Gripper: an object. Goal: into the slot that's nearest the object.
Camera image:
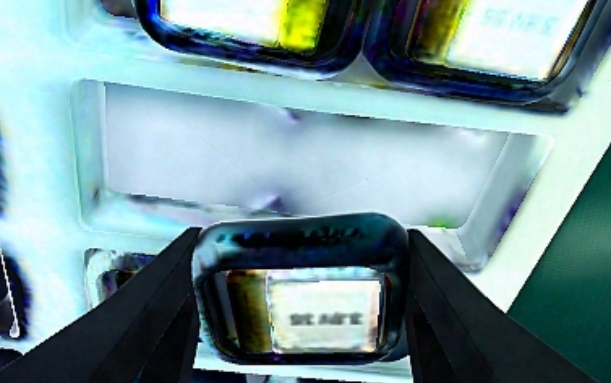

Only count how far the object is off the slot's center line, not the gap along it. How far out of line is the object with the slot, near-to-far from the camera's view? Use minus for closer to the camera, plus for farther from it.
+10.5 mm
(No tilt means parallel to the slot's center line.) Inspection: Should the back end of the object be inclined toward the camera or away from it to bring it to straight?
The back end should be inclined 2° away from the camera.
